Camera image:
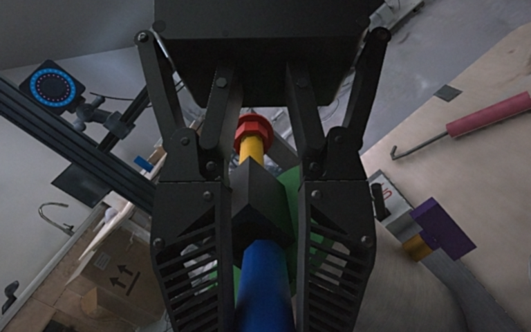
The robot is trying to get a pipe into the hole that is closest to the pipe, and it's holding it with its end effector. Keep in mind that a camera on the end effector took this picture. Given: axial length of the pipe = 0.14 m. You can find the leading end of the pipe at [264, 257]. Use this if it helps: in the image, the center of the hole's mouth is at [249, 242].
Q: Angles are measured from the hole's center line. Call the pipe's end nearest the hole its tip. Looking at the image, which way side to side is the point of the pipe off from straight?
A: Right
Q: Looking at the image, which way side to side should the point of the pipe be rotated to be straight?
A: Left
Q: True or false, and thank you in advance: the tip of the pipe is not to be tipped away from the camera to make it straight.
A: True
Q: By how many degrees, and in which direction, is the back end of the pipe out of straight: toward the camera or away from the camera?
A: 16°, toward the camera
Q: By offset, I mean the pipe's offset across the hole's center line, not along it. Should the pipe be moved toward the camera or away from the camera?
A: toward the camera
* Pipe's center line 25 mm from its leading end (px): [264, 282]
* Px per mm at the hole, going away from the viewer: 1.4
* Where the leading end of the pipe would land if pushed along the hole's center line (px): [263, 248]
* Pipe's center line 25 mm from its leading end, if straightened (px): [265, 294]
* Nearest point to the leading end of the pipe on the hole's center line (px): [249, 251]
